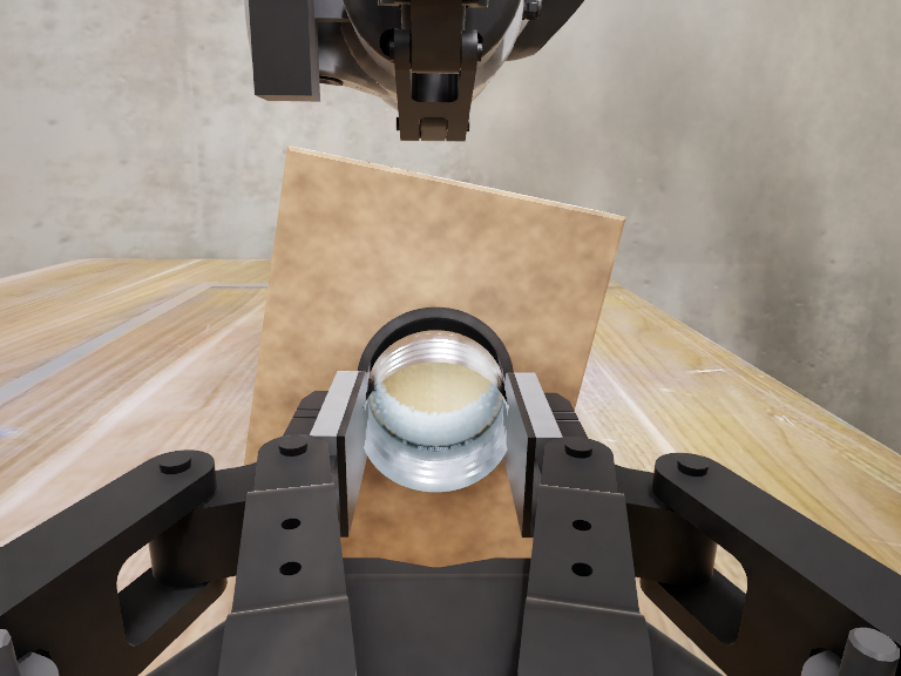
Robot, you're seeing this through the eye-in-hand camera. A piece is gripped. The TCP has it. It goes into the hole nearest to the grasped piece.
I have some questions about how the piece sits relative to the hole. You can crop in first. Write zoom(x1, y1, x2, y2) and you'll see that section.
zoom(290, 290, 510, 510)
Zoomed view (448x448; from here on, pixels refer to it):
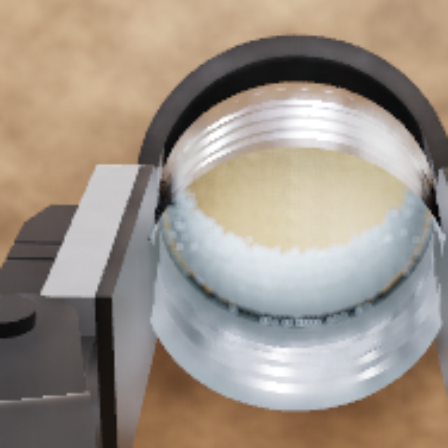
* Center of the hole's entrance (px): (296, 191)
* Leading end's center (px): (297, 206)
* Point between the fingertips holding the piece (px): (297, 262)
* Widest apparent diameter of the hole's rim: 279 px
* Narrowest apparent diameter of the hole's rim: 263 px
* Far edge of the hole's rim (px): (305, 320)
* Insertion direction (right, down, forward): [-0.04, -0.25, 0.97]
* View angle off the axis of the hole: 19 degrees
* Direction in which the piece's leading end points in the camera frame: [-0.02, -0.41, 0.91]
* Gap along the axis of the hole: 5.5 mm
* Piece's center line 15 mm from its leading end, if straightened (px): (300, 249)
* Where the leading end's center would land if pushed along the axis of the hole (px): (296, 192)
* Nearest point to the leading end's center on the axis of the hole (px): (297, 205)
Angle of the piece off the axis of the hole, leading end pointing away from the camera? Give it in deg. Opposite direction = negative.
-9
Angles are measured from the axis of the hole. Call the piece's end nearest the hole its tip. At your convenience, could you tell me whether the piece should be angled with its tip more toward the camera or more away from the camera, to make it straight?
Away
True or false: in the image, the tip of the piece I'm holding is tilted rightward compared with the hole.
True
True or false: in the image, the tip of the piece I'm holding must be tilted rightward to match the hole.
False
